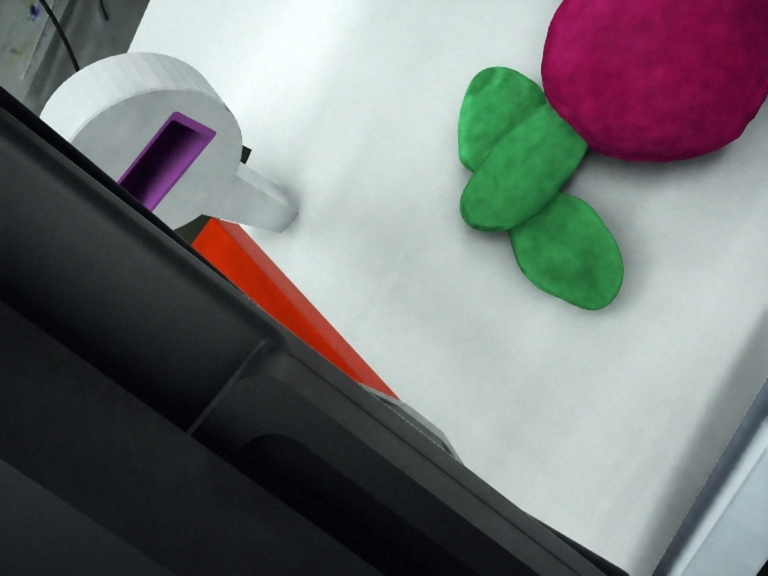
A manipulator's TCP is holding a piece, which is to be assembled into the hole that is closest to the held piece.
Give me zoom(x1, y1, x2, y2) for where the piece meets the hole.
zoom(0, 80, 260, 340)
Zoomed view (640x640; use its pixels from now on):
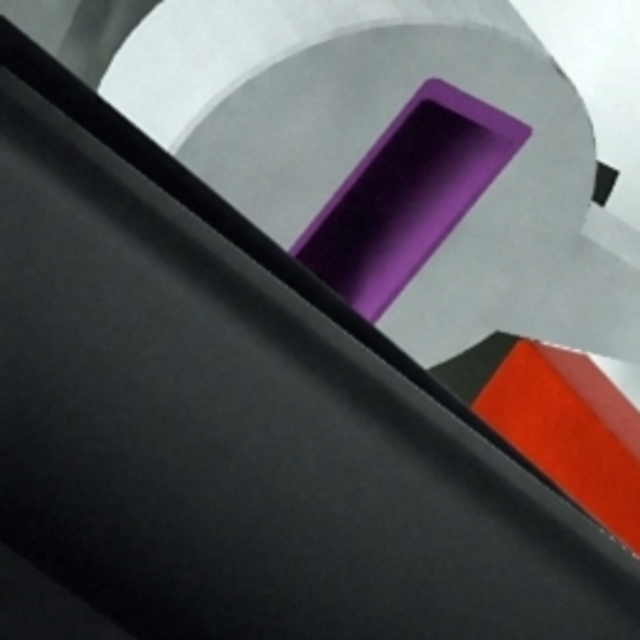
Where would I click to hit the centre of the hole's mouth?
(387, 222)
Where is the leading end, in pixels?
(476, 449)
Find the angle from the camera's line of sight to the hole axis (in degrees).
45°
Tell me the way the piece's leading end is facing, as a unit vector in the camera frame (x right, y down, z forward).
[-0.66, -0.66, 0.36]
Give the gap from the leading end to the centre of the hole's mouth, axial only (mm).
37.6 mm
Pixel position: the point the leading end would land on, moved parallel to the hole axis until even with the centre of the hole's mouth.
(335, 224)
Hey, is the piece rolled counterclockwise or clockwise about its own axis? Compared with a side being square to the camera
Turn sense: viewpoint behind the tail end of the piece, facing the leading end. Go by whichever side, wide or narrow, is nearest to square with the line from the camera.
Counterclockwise
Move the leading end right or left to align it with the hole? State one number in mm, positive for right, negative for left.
5.1
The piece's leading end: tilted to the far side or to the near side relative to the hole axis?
Near side
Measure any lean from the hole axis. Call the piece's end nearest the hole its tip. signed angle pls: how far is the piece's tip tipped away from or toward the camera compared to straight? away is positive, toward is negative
-2°
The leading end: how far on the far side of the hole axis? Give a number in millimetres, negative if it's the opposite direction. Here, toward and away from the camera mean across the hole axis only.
-3.7
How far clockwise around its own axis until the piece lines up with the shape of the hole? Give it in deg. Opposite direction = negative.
1
